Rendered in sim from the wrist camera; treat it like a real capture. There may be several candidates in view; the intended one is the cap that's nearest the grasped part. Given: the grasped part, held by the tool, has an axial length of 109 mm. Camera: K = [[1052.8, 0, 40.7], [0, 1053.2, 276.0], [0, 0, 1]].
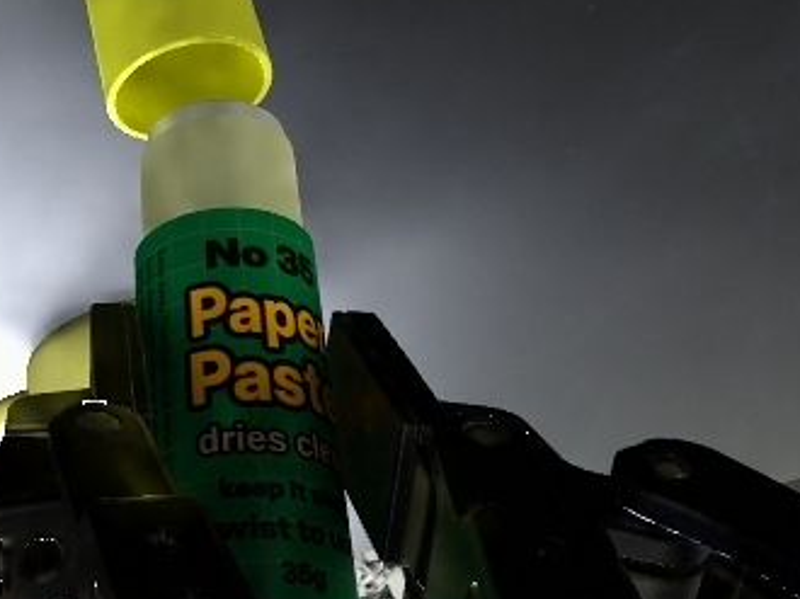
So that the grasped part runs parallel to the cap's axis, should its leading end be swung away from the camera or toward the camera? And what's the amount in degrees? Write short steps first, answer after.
If it were straight, the grasped part would be seen about 58° from end-on
It's seen about 52° from end-on
Its back end leans 58 - 52 = 6° toward the camera, so its leading end points away from the camera
Answer: toward, 6°
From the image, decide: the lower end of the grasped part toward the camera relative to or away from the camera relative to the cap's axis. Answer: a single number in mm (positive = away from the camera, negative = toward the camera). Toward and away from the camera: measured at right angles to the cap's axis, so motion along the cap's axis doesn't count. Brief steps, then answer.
Leading end at (214, 142), cap at (189, 92)
Gap along the axis ≈ 9.6 mm
Pushed straight in, it lands at (203, 99)
Its miss has a component of 10.0 px away from the camera
Scale that way ≈ 3.14 px/mm
Offset = 10.0 / 3.14 = 3.2 mm
Answer: 3.2
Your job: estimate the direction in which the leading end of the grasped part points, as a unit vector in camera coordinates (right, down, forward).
[0.03, -0.86, 0.52]
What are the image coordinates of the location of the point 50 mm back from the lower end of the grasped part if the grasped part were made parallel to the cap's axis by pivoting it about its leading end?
(281, 400)
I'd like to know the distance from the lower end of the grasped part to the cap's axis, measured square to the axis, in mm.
3.8 mm
